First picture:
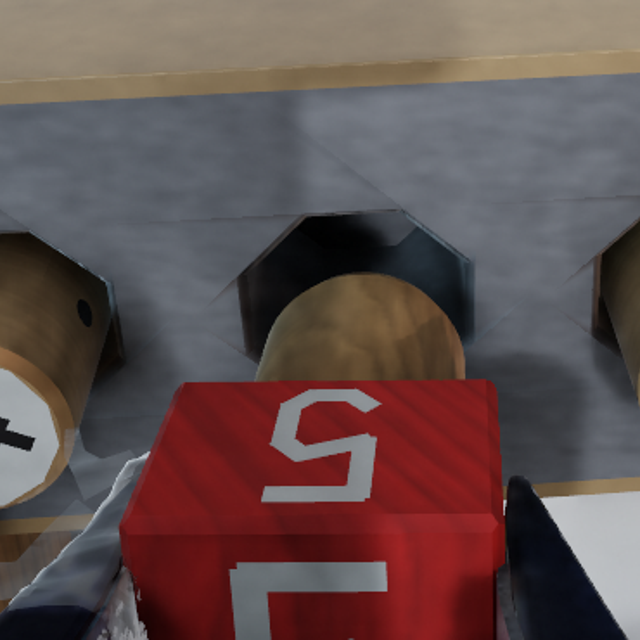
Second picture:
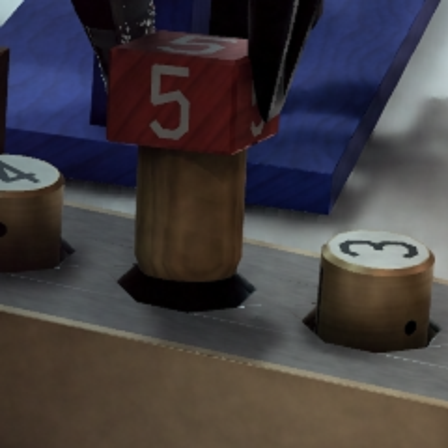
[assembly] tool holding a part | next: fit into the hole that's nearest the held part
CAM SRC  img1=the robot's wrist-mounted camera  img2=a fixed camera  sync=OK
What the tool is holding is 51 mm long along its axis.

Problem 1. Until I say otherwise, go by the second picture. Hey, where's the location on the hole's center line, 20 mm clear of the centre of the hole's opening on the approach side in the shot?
x=192, y=202

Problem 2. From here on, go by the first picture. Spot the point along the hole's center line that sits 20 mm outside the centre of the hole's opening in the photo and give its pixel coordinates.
x=360, y=422

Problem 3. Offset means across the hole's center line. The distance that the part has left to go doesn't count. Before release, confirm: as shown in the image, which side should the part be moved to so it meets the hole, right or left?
Left

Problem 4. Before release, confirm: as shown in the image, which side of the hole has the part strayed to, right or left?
Right

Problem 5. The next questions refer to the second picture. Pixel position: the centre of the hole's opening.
x=186, y=285

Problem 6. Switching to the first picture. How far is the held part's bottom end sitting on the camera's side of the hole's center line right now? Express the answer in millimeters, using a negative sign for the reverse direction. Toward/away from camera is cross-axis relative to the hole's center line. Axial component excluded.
-2.4

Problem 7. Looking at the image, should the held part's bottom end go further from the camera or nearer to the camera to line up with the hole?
nearer

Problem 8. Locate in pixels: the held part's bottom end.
x=366, y=349

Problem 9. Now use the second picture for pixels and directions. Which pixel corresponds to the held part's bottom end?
x=187, y=271

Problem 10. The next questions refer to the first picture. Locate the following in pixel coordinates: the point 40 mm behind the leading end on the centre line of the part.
x=333, y=582

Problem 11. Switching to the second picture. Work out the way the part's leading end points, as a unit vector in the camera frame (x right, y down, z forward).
[-0.06, 0.97, 0.22]

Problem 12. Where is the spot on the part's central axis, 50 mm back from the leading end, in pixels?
x=196, y=49

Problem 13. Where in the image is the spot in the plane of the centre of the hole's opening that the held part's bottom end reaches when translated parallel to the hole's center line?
x=185, y=290

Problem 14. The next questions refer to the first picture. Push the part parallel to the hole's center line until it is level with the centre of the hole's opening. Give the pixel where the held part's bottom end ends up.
x=366, y=326

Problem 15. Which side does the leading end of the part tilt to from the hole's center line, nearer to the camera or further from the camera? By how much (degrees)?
further, 8°

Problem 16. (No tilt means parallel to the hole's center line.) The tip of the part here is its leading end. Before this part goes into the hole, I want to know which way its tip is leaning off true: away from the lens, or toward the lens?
Away from the lens

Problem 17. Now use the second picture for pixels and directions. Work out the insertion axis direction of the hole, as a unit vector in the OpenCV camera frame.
[-0.10, 0.92, 0.37]

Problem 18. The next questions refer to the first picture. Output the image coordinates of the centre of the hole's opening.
x=358, y=311

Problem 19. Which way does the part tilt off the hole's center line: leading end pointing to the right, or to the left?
right

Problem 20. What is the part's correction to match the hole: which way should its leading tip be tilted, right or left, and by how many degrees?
Left, 5 degrees

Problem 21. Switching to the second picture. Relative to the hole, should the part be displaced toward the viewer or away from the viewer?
Away from the viewer

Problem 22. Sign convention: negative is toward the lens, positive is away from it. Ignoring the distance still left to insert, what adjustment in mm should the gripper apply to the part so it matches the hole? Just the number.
2.6
